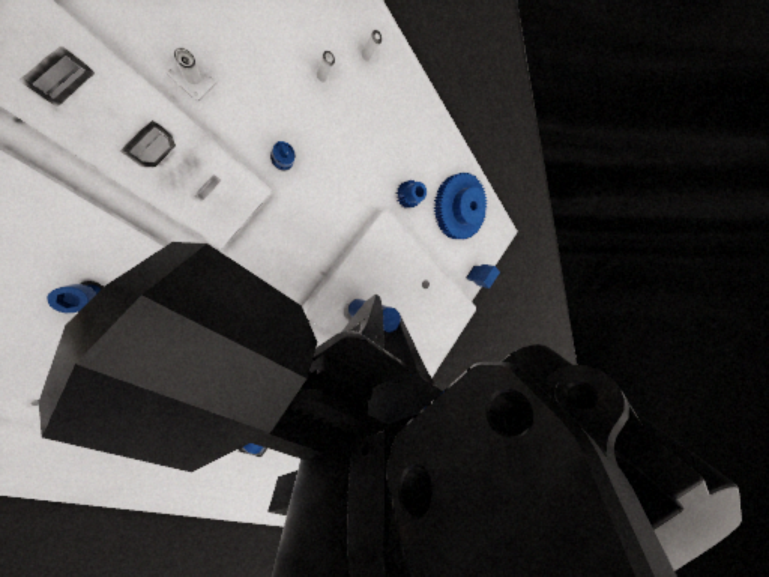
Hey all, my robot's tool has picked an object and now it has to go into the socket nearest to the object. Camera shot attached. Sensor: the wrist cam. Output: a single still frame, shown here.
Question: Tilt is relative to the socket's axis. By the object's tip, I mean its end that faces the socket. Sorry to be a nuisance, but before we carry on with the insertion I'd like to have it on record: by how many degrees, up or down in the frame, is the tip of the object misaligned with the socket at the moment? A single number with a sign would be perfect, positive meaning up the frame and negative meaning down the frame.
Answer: -6°
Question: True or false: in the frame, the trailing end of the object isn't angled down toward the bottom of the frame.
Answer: True
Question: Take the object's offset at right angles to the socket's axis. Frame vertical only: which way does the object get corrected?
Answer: Toward the bottom
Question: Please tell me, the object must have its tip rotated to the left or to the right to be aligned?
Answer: To the right.
